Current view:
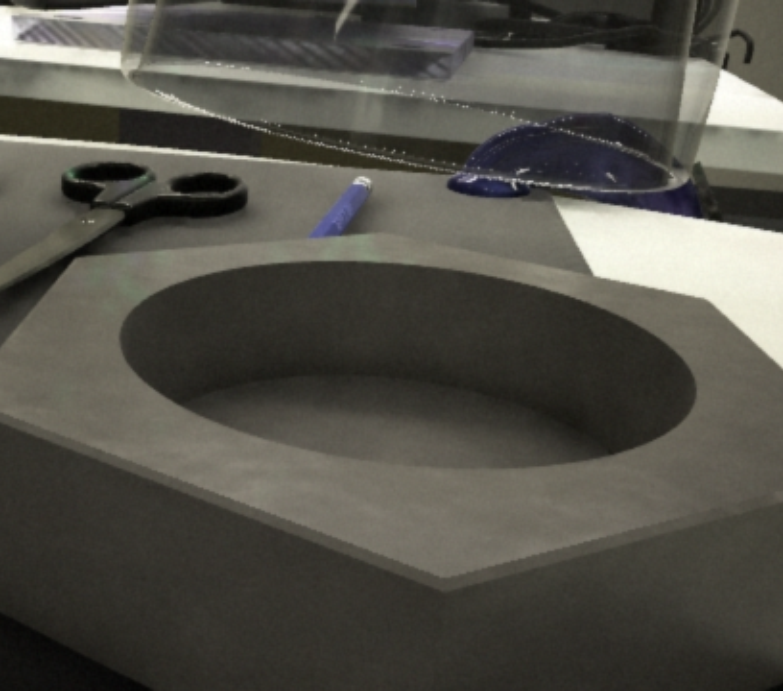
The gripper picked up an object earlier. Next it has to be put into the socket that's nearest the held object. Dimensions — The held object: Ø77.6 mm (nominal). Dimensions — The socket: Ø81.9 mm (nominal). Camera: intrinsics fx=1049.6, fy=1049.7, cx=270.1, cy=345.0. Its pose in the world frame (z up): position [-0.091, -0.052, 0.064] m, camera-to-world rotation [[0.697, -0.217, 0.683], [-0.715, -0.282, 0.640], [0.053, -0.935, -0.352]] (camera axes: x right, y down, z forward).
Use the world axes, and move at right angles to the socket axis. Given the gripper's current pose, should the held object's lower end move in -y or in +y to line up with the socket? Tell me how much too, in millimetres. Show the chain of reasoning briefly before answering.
Move right ≈ 3.3 mm, along [0.59, -0.81, 0.00]
Move away from the camera ≈ -2.3 mm, along [0.81, 0.59, 0.00]
y: 3.3 × -0.81 + -2.3 × 0.59 = -4.0 mm
So: -y, 4.0 mm
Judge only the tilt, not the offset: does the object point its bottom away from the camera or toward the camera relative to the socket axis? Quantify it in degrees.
Toward, 2°
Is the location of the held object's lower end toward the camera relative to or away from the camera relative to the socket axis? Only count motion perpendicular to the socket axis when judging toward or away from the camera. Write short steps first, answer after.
Bottom at (399, 119), socket at (400, 339)
Gap along the axis ≈ 31.4 mm
Pushed straight in, it lands at (378, 332)
Its miss has a component of 5.2 px away from the camera
Scale that way ≈ 2.26 px/mm
Offset = 5.2 / 2.26 = 2.3 mm
So: Away
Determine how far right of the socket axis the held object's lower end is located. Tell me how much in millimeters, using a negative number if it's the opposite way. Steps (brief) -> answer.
Bottom at (399, 119), socket at (400, 339)
Gap along the axis ≈ 31.4 mm
Pushed straight in, it lands at (378, 332)
Its miss has a component of 22.6 px left
Scale that way ≈ 6.79 px/mm
Offset = 22.6 / 6.79 = 3.3 mm
So: -3.3
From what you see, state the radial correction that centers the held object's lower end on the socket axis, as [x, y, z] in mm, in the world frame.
[0.1, -4.0, 0.0]
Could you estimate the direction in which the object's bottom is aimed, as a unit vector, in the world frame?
[-0.09, 0.08, -0.99]
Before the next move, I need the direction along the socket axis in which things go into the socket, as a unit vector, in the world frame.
[0.00, 0.00, -1.00]
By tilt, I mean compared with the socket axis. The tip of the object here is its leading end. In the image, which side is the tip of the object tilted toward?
Left
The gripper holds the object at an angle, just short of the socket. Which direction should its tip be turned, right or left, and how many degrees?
Right, 7 degrees
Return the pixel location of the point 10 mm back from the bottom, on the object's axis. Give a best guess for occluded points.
(415, 45)
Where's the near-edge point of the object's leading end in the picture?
(392, 162)
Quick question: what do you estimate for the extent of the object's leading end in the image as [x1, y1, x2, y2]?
[119, 63, 686, 194]
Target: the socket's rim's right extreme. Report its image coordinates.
(688, 367)
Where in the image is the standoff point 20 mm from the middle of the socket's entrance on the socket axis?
(414, 205)
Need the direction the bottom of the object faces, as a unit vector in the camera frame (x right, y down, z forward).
[-0.17, 0.93, 0.34]
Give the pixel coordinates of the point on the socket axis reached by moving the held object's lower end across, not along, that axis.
(423, 123)
